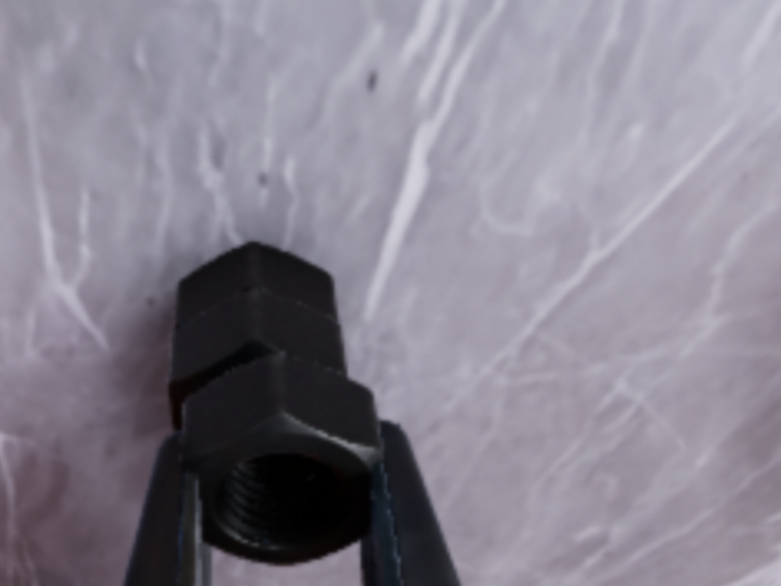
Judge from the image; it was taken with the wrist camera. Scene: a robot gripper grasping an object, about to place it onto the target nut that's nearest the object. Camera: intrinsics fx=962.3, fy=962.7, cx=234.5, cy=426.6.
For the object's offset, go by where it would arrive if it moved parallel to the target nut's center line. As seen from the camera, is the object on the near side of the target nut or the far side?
near
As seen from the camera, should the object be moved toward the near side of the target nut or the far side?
far
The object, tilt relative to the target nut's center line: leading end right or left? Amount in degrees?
0°
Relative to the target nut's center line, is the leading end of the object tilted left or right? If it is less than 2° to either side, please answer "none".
none
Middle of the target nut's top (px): [260, 423]
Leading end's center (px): [279, 429]
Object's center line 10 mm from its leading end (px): [282, 485]
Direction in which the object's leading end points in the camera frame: [0.00, -0.68, 0.74]
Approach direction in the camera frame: [0.00, -0.69, 0.73]
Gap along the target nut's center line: 3.6 mm
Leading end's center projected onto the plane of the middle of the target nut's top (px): [278, 410]
